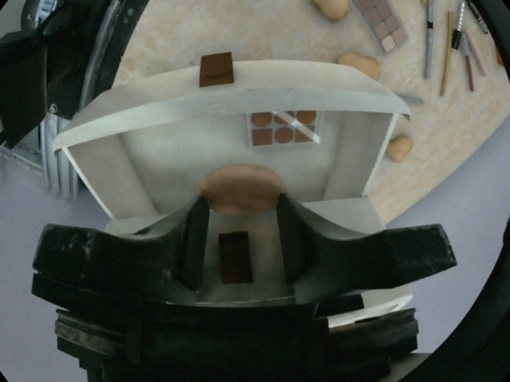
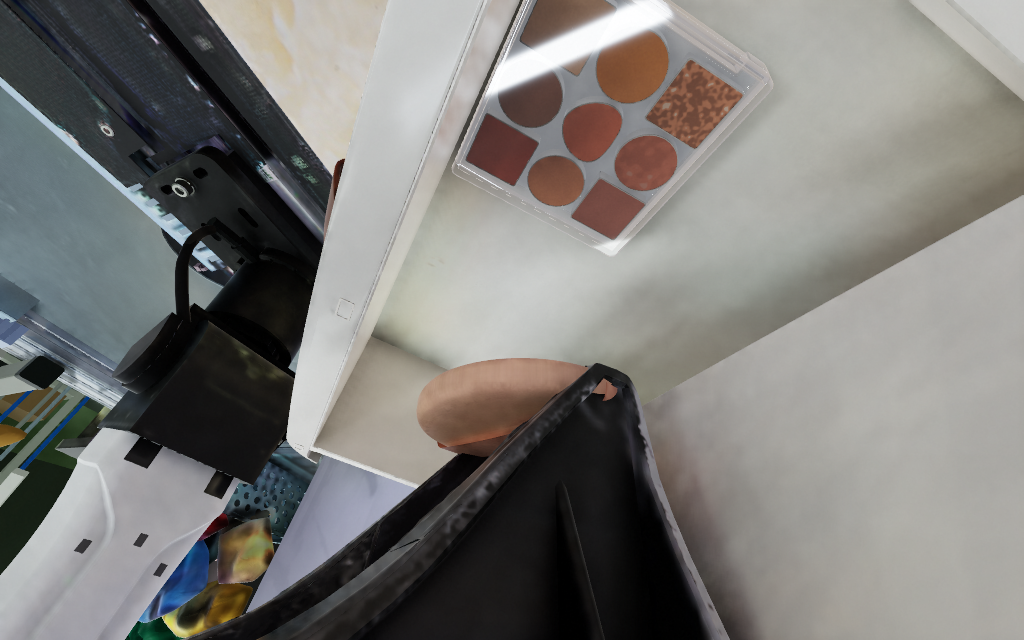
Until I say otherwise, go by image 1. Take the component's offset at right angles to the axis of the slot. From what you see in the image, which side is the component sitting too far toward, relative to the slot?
The right

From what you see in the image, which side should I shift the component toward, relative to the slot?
The left

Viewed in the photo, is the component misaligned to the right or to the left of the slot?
Right

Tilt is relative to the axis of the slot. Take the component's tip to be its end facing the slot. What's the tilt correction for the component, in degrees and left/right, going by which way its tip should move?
2° left

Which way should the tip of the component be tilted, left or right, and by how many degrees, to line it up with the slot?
Left, 2 degrees

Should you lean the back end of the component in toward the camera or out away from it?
toward

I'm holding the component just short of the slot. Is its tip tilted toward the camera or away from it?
Toward the camera.

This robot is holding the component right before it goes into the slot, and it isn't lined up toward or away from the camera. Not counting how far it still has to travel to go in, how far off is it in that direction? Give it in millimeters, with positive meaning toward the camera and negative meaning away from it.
-7 mm

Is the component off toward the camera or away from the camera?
away from the camera

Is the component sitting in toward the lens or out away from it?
out
